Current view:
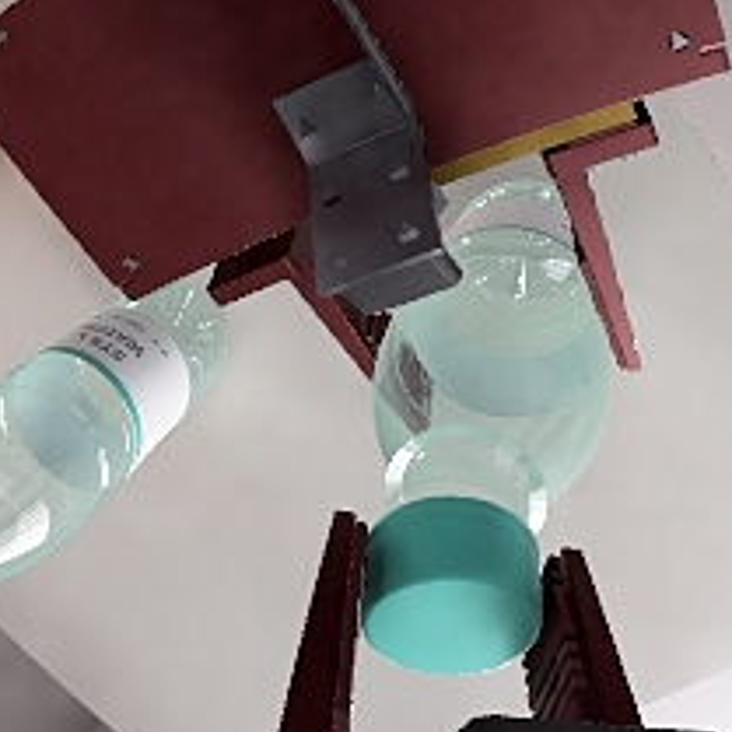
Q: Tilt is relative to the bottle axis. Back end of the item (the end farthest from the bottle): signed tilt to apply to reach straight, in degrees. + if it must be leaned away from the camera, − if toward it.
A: -10°
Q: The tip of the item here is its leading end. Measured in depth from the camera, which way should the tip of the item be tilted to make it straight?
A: Away from the camera
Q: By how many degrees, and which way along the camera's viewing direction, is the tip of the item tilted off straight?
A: 10° toward the camera
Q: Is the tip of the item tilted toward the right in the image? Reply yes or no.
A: no
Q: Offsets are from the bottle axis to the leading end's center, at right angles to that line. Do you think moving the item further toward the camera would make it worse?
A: No
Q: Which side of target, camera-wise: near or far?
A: Far.
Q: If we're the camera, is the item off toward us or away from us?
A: away from us
